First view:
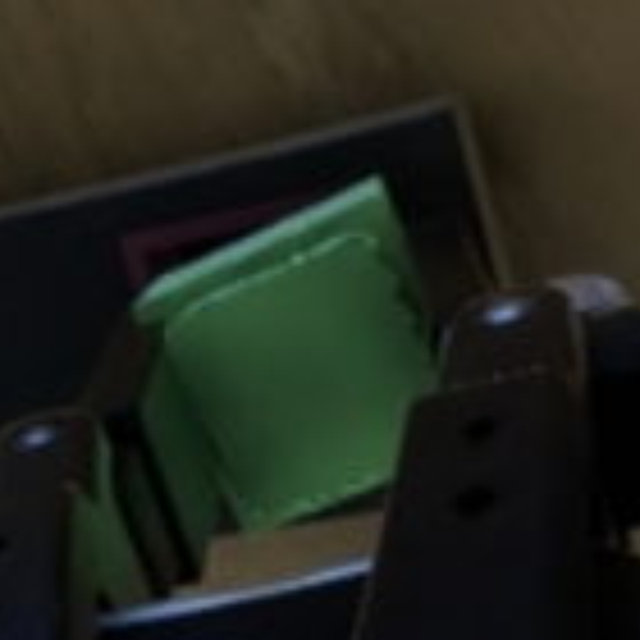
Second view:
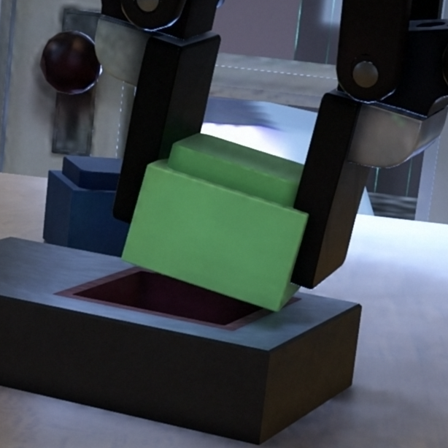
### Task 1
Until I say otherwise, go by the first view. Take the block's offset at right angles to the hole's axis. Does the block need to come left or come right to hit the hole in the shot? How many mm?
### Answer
Left, 5.9 mm
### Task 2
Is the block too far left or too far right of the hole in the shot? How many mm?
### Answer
Right, 5.9 mm
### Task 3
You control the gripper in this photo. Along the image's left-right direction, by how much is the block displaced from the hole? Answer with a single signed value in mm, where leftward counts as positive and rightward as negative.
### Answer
-5.9 mm
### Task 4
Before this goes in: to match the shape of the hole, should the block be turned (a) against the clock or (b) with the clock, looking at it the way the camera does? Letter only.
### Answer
b
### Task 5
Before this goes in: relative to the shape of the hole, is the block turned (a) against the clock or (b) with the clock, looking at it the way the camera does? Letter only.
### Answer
a
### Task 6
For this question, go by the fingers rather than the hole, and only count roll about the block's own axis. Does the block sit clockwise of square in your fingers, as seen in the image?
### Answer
No
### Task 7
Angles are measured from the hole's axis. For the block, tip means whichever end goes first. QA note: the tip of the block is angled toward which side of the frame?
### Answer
Left
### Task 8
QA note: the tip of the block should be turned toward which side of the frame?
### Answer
Right
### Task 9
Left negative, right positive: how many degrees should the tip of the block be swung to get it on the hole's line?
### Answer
8°
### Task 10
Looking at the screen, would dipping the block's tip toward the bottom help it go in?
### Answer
No
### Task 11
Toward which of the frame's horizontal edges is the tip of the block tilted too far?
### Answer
Toward the bottom edge
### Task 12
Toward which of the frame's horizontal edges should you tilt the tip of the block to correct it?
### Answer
Toward the top edge
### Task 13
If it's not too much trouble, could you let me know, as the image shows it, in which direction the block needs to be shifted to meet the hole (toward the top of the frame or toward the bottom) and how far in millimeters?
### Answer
Toward the bottom of the frame, 2.7 mm
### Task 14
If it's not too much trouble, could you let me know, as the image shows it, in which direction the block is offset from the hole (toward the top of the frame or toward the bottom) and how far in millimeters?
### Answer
Toward the top of the frame, 2.7 mm
